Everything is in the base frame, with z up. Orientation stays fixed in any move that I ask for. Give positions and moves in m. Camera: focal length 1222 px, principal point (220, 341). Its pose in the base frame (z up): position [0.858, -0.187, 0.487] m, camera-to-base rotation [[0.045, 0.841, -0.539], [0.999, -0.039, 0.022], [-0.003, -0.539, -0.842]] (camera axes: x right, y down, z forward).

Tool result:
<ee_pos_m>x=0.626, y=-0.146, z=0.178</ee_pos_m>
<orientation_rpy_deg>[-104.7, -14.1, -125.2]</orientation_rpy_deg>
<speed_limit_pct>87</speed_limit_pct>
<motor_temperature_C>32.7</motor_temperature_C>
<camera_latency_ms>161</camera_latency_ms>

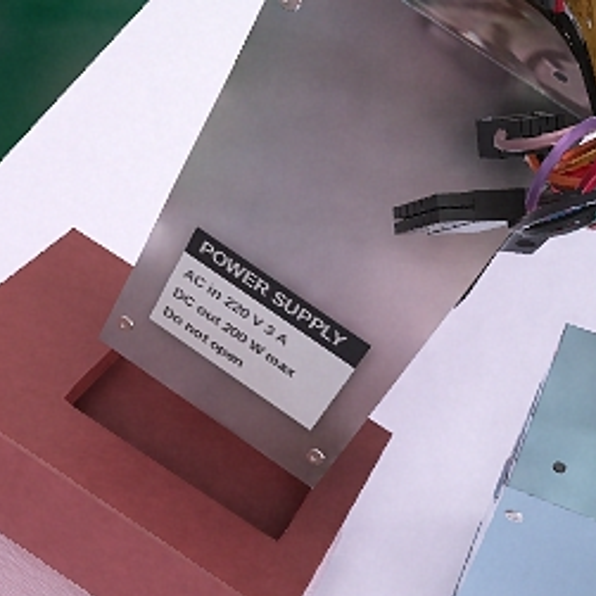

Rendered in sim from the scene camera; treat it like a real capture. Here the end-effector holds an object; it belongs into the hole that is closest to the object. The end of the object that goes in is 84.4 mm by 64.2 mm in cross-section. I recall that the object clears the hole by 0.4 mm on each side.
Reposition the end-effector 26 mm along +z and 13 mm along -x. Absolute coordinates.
x=0.613, y=-0.146, z=0.204
